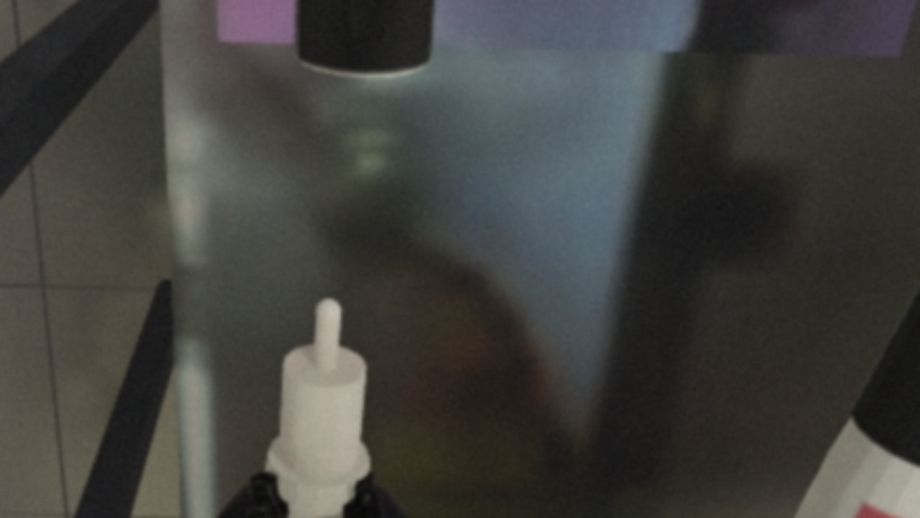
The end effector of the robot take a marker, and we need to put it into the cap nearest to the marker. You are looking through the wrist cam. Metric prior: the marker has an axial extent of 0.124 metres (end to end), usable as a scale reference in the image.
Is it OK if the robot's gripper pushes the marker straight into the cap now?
No. Shift the marker 2 mm to the right and 2 mm toward the viewer. Then slide it straight in.
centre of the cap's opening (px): x=362, y=59
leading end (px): x=329, y=300
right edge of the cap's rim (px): x=420, y=61
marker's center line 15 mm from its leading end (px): x=319, y=443
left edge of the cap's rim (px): x=304, y=57
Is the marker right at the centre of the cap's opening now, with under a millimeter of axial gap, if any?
no
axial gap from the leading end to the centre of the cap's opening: 22 mm
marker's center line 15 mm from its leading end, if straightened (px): x=325, y=440
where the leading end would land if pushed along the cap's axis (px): x=337, y=52
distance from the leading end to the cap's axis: 3 mm
